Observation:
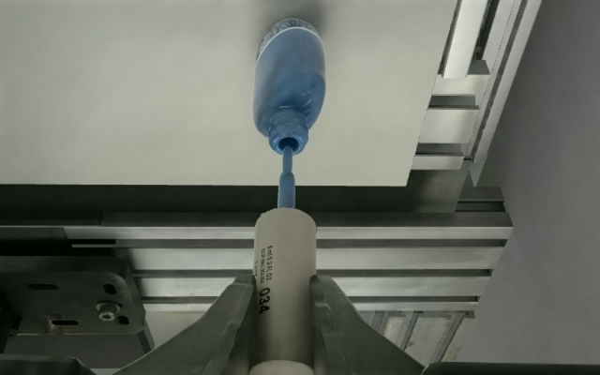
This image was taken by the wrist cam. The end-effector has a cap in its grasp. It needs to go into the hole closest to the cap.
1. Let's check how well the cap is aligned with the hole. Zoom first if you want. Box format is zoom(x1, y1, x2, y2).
zoom(230, 120, 330, 220)
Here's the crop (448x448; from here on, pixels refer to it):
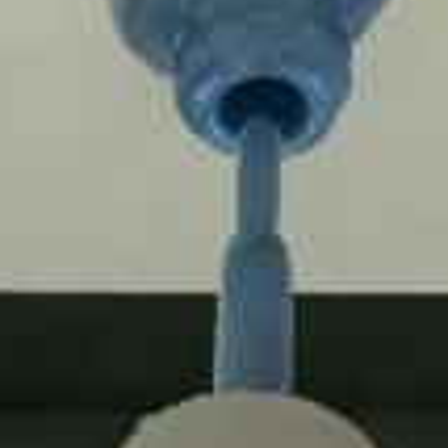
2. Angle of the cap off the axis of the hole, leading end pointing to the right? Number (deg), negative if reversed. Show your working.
Leading end at x=260, y=119
20 mm back along its center line: x=254, y=320
If it were straight, that would be at x=259, y=334
The difference has a component of 4.9 px to the left
At about 15.36 px/mm, that's 4.9 / 15.36 = 0.3 mm
Its rear end leans asin(0.3 / 20) = 1° that way, so its leading end points to the right
Answer: 1
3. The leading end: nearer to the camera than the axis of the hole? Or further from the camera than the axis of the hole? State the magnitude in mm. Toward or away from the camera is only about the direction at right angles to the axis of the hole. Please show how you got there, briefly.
Leading end at x=260, y=119, hole at x=263, y=111
Gap along the axis ≈ 1.0 mm
Pushed straight in, it lands at x=260, y=109
Its miss has a component of 1.8 px nearer to the camera
Scale that way ≈ 10.16 px/mm
Offset = 1.8 / 10.16 = 0.2 mm
Answer: Nearer, 0.2 mm
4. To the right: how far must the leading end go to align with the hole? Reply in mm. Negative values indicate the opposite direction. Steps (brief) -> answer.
Leading end at x=260, y=119, hole at x=263, y=111
Gap along the axis ≈ 1.0 mm
Pushed straight in, it lands at x=260, y=109
Its miss has a component of 3.1 px to the left
Scale that way ≈ 14.15 px/mm
Offset = 3.1 / 14.15 = 0.2 mm
Answer: 0.2
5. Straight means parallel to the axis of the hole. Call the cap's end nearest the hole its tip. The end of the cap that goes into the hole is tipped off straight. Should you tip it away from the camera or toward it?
toward
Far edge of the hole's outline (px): x=263, y=142
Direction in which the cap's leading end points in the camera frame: [0.00, -0.70, 0.71]
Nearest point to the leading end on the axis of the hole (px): x=263, y=121
